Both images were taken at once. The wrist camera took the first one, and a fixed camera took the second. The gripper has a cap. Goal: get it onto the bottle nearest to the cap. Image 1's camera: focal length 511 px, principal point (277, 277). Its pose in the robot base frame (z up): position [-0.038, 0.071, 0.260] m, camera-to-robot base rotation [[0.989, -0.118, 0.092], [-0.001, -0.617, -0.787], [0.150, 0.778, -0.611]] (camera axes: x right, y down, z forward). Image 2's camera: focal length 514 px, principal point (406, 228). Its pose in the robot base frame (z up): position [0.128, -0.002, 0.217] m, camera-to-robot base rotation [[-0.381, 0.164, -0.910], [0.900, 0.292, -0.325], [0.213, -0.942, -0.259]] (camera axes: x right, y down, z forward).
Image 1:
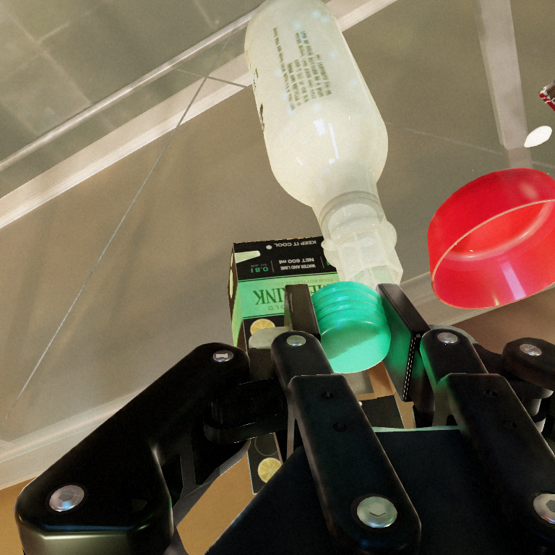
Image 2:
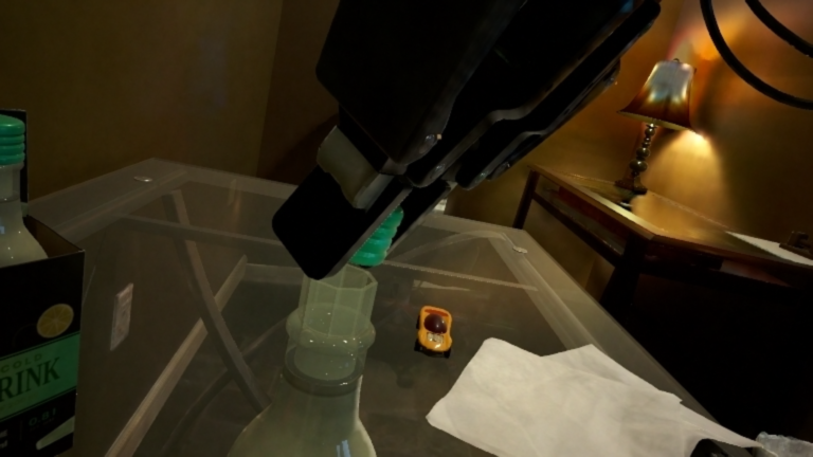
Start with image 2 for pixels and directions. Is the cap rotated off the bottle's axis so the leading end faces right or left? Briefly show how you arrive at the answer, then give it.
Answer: Leading end at (342, 246)
10 mm back along its center line: (355, 216)
If it were straight, that would be at (348, 214)
The difference has a component of 7.1 px right
At about 3.45 px/mm, that's 7.1 / 3.45 = 2.1 mm
Its tail end leans asin(2.1 / 10) = 12° that way, so its leading end points left
So: left
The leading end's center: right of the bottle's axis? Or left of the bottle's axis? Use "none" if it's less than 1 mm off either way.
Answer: left
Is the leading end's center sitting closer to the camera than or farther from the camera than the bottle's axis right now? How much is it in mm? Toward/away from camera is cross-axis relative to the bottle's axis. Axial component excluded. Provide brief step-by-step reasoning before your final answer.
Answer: Image 2: leading end at (342, 246), bottle at (341, 275)
Image 1: leading end at (342, 308), bottle at (372, 282)
Let g be the gap along the axis, d the offset away from image 2's camera, and s the offset to the right in image 2
s ≈ -1.3 mm
In image 2 it looks 8.5 mm out along the axis: 0.93 g + 0.37 d = 8.5
In image 1 it looks -11.8 mm across the axis (right is positive): -0.99 d - 0.12 s = -11.8
Solving: g = 4.3 mm, d = 12.1 mm
So: 12.1 mm farther
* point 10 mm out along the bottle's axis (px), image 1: (381, 307)
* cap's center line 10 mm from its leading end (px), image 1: (347, 331)
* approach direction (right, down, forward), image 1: [-0.15, -0.78, 0.61]
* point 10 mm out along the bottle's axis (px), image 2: (348, 241)
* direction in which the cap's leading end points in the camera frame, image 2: [-0.41, 0.89, 0.21]
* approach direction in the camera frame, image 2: [-0.21, 0.94, 0.26]
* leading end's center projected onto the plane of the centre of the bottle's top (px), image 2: (339, 259)
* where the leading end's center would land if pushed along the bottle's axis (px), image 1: (339, 297)
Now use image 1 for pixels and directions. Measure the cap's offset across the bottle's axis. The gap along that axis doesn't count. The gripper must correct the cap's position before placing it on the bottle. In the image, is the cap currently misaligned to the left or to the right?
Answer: To the left
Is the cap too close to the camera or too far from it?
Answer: Too far
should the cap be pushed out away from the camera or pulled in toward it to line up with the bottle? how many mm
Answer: pulled in toward the camera, 3.3 mm
